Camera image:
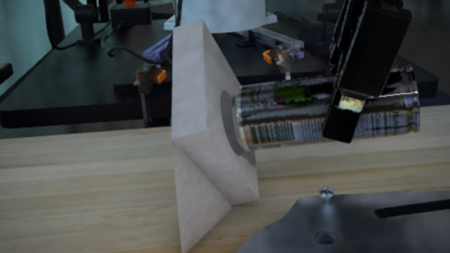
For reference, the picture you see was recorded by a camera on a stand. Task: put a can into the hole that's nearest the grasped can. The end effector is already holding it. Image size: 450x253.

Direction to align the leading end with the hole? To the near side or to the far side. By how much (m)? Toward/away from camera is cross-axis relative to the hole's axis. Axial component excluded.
Hard to tell from this view: somewhere between 0.0090 m to the near side and 0.0050 m to the far side. A closer look or another angle would help.
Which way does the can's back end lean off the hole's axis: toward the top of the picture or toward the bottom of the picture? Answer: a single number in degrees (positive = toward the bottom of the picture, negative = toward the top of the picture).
7
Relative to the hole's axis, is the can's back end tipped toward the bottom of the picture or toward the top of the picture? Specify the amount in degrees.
Down, 7°
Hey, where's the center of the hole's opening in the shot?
(232, 123)
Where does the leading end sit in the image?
(238, 119)
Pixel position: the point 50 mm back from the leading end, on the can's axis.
(300, 112)
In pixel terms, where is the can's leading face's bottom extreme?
(241, 147)
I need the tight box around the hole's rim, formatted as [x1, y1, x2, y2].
[220, 90, 243, 156]
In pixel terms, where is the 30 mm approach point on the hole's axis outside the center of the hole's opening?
(268, 114)
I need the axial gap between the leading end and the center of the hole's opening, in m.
0.0048 m
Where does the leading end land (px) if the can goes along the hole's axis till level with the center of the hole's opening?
(232, 120)
